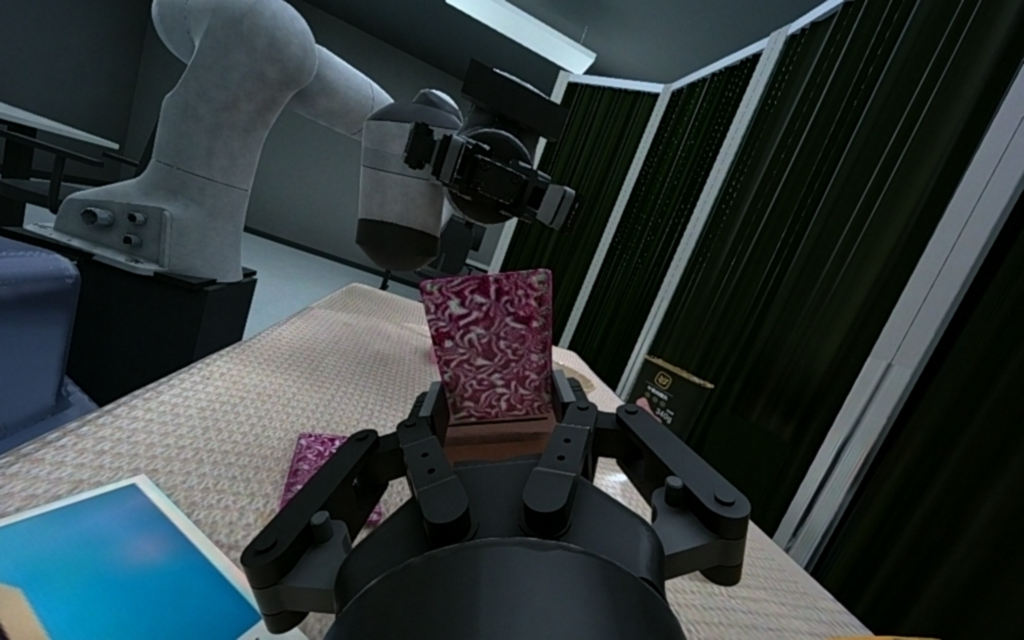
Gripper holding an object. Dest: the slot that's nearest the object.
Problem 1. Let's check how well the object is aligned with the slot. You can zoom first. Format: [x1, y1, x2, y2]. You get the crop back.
[360, 210, 620, 470]
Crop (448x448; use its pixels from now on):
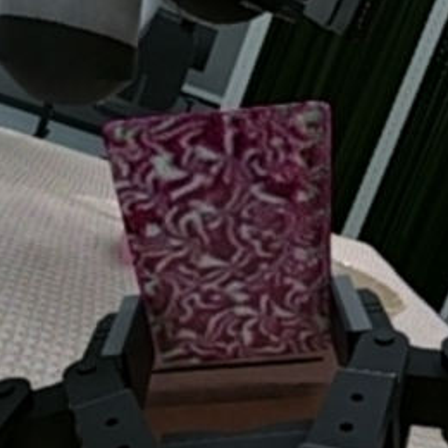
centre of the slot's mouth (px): [236, 365]
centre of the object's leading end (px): [244, 357]
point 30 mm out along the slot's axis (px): [232, 307]
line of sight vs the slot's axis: 34°
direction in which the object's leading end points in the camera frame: [0.07, 0.84, 0.53]
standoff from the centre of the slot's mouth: 6.4 mm
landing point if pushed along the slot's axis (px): [245, 369]
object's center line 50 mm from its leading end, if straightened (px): [238, 248]
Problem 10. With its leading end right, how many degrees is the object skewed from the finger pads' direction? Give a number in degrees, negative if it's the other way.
0
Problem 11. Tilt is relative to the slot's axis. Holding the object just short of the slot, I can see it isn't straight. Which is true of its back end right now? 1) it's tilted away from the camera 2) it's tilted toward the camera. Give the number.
1
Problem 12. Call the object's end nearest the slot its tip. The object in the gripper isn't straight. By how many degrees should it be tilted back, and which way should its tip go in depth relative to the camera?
8°, tip away from the camera
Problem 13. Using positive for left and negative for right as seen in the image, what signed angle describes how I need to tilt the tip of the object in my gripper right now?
2°
